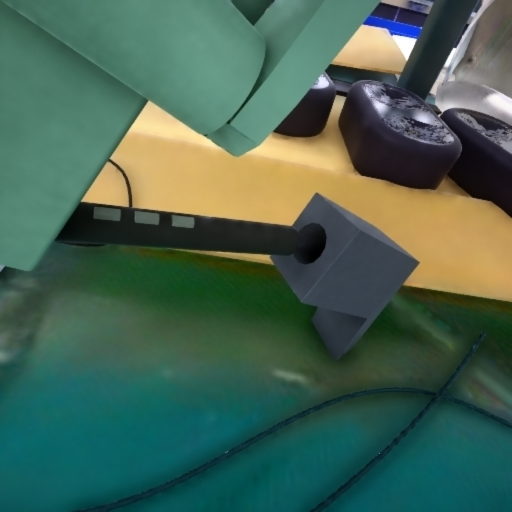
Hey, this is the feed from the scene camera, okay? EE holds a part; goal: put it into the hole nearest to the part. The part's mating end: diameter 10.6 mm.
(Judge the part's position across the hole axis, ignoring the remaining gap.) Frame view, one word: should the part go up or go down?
up
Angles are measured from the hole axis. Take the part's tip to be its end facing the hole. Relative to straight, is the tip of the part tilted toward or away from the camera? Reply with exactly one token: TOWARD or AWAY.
TOWARD
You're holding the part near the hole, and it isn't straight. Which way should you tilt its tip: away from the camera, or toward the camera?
away
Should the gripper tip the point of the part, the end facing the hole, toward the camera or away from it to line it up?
Away from it
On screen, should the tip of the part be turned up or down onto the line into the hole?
down
